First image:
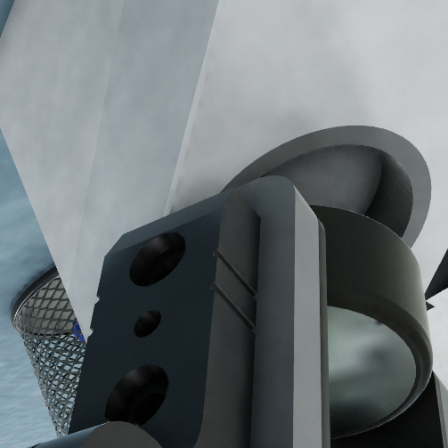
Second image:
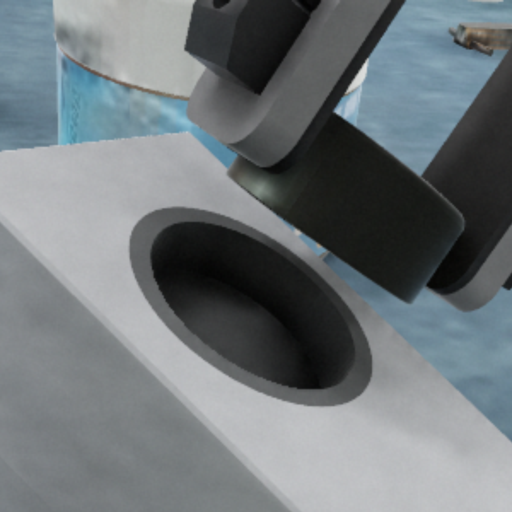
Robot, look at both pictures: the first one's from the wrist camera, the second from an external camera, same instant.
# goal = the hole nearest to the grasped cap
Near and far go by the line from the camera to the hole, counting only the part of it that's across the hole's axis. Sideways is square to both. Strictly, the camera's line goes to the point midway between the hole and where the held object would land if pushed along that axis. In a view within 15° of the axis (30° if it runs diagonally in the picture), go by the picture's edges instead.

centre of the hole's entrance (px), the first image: (312, 237)
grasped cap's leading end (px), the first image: (300, 284)
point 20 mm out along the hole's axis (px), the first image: (384, 341)
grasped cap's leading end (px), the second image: (316, 245)
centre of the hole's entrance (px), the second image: (257, 302)
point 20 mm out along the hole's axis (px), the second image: (341, 187)
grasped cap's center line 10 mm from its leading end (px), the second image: (360, 184)
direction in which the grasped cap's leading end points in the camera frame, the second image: [-0.60, 0.80, 0.09]
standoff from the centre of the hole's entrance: 8.8 mm
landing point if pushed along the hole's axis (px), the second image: (281, 292)
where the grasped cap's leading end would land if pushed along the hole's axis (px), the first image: (271, 240)
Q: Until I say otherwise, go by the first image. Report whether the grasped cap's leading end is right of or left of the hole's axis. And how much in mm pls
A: left, 4.7 mm
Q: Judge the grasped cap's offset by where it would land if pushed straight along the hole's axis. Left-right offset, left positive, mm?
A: 4.7 mm
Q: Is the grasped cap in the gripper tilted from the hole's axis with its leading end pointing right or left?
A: right
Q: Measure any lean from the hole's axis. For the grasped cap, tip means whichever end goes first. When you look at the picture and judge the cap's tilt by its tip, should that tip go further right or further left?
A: The tip should go further left.
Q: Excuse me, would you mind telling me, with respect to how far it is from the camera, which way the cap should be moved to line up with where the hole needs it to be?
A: Farther from the camera
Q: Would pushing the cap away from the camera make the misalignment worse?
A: No
